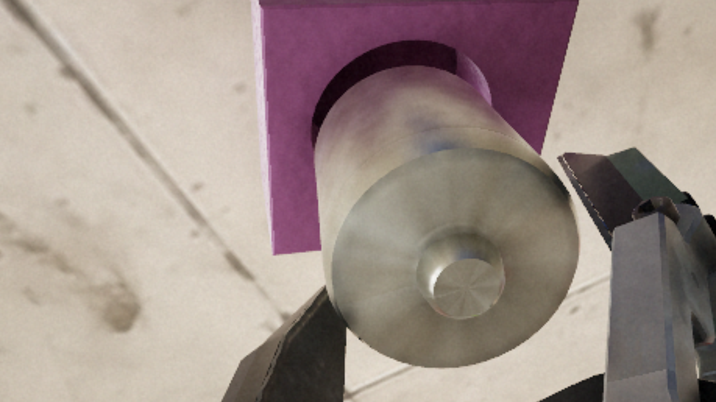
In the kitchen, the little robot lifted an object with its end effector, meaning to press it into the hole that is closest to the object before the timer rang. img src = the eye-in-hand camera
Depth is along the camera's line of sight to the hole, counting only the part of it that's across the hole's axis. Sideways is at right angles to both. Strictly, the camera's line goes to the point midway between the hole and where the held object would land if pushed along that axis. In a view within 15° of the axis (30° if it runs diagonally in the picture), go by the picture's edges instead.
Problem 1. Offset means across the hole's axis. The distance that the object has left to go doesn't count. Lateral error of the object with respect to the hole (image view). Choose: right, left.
Left
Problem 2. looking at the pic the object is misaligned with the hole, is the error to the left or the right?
to the left
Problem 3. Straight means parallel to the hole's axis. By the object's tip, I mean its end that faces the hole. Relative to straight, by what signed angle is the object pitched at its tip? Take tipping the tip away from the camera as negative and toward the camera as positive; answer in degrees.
-15.0°
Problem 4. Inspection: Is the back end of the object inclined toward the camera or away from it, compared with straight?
The back end is inclined 15.0° toward the camera.
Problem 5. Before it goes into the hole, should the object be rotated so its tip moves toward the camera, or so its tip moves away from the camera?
It should be rotated so its tip moves toward the camera.
